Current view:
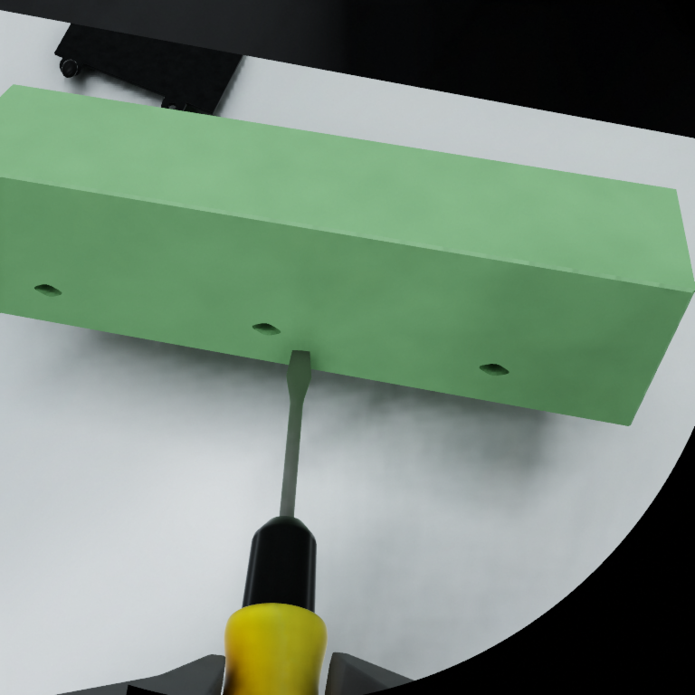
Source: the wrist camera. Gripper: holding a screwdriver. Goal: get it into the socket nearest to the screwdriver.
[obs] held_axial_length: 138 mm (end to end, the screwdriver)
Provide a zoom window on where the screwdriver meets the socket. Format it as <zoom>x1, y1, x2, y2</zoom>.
<zoom>220, 300, 370, 450</zoom>
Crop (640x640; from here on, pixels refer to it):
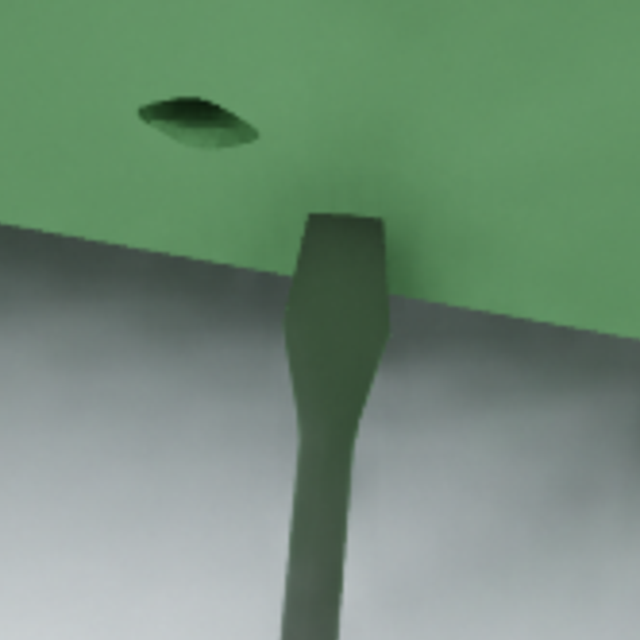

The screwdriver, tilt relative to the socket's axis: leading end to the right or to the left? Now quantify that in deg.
9° left

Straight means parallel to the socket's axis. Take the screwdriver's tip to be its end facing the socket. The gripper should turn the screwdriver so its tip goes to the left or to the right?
So the tip goes to the right.

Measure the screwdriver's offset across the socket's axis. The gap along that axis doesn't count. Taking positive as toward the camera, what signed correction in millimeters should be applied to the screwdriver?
+1 mm

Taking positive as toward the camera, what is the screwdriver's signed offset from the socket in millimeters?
-1 mm

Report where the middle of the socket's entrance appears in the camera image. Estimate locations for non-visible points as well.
[198, 123]

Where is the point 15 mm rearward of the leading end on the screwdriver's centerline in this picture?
[327, 432]

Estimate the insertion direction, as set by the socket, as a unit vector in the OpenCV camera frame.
[0.18, -0.68, 0.71]

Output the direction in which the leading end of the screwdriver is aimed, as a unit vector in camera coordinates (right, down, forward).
[0.02, -0.71, 0.71]

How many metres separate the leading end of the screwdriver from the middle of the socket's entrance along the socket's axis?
0.002 m

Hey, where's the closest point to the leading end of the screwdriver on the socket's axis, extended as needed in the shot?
[189, 147]

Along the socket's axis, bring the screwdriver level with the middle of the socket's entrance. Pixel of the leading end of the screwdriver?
[353, 193]
